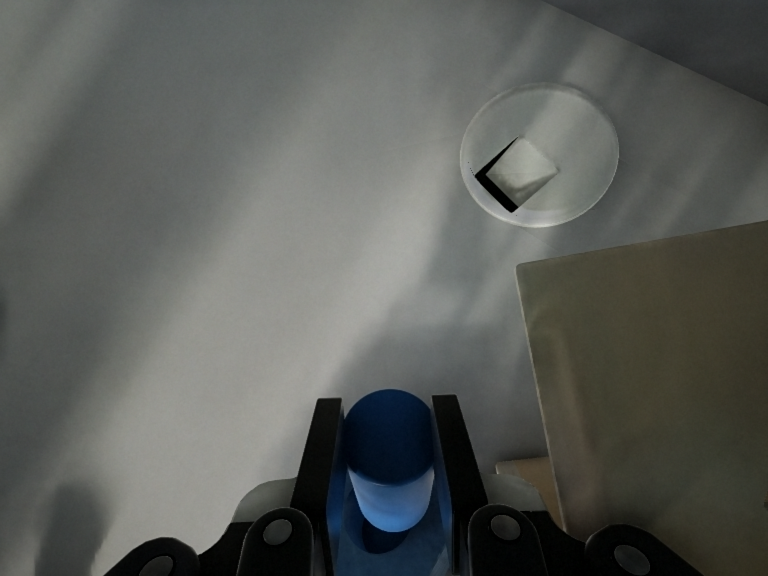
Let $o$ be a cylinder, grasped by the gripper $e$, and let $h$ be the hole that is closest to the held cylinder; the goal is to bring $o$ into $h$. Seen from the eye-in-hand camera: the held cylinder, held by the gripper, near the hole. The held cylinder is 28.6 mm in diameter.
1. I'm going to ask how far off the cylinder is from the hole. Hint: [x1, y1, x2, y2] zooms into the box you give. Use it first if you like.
[310, 370, 510, 570]
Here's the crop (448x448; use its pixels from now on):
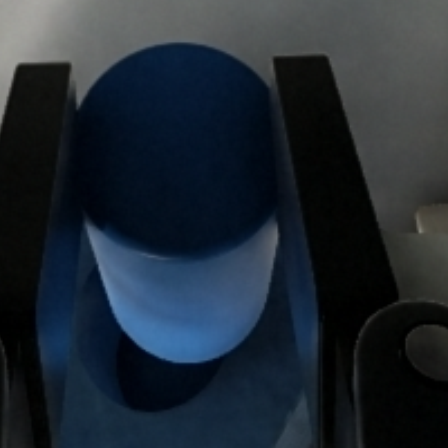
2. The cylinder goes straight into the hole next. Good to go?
Not yet. Tilt the cylinder's tail end 8 degrees left, pivoting on its leading end. Move the cylinder 8.3 mm left and 4.4 mm toward the bottom of the picture. Then guide it straight in.
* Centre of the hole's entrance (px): (153,316)
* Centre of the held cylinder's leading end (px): (187,270)
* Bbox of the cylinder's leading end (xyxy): [106, 187, 269, 364]
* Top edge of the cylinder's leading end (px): (186,187)
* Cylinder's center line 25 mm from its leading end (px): (184,224)
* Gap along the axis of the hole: 11.1 mm
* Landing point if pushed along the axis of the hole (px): (197,287)
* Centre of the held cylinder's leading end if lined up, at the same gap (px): (140,300)
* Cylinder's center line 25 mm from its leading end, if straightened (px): (161,225)
